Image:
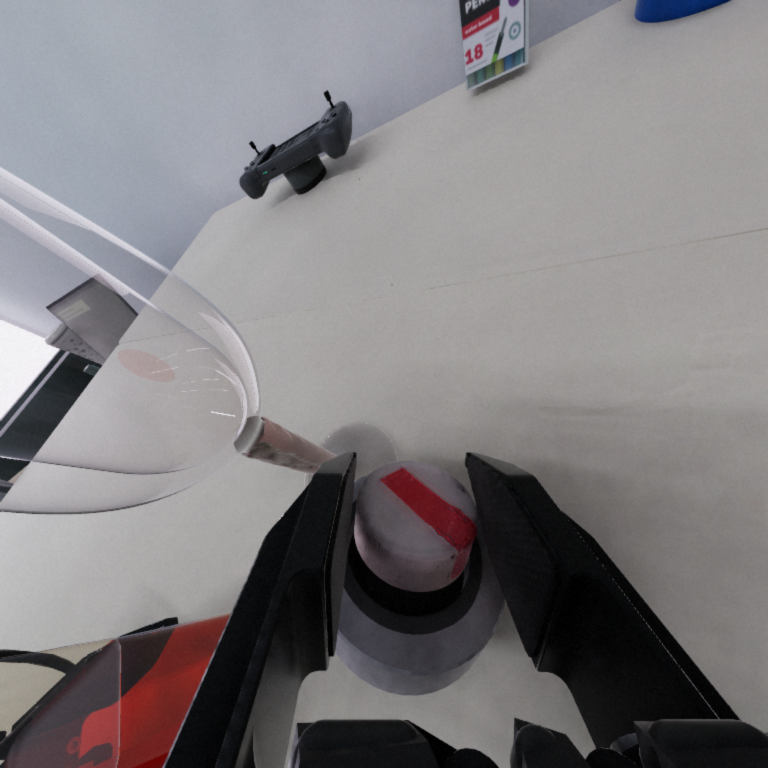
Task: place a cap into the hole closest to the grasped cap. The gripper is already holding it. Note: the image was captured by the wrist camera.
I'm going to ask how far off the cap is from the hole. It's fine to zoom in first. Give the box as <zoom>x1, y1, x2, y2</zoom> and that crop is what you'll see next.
<zoom>300, 420, 560, 680</zoom>
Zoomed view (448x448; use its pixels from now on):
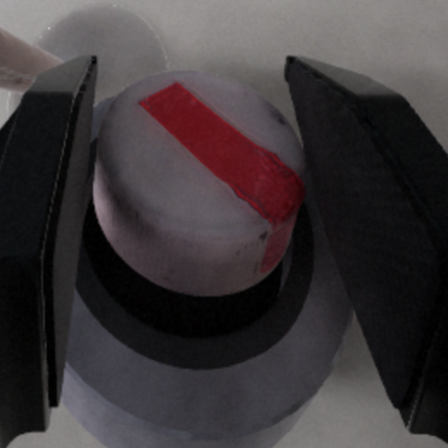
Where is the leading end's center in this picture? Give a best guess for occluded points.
[191, 189]
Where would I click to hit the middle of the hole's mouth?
[186, 210]
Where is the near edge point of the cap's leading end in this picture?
[171, 291]
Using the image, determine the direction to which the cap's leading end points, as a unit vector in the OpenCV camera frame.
[-0.08, 0.91, 0.41]
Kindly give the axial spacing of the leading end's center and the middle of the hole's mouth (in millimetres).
4.6
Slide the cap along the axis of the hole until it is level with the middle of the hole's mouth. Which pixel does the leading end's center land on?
[189, 202]
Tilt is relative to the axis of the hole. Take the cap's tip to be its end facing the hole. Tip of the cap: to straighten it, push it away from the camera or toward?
Away
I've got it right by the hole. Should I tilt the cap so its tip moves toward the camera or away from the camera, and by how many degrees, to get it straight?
Tip away from the camera, 6°
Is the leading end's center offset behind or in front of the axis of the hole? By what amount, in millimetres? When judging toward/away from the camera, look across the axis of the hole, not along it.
1.8 mm behind
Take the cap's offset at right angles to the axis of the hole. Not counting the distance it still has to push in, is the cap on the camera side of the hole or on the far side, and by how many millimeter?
On the far side, 1.8 mm.
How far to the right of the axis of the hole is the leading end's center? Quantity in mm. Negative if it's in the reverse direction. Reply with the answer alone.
0.2
